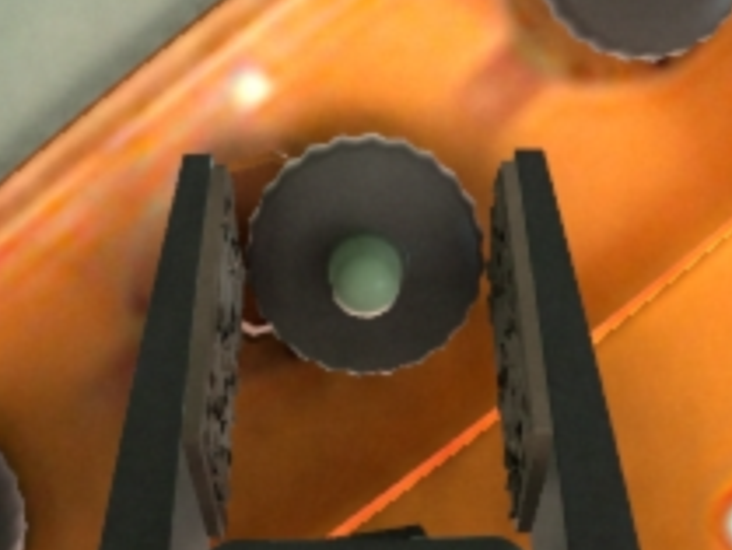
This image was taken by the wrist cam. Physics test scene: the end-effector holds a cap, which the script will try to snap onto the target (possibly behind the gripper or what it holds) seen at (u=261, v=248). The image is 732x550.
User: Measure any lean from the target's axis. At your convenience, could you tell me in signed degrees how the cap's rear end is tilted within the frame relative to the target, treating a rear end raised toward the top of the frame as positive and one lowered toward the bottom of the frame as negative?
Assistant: -7°

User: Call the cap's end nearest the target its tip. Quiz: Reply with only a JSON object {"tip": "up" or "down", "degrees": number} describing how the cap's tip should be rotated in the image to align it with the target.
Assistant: {"tip": "down", "degrees": 7}

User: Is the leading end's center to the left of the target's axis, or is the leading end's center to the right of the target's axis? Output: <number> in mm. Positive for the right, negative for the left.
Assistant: +16.1

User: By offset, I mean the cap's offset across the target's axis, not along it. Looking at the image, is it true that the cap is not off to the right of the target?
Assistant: No
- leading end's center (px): x=365, y=249
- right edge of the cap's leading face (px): x=482, y=249
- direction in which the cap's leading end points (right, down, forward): [-0.02, -0.19, 0.98]
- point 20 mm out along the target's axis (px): x=251, y=261
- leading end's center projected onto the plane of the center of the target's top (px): x=365, y=247
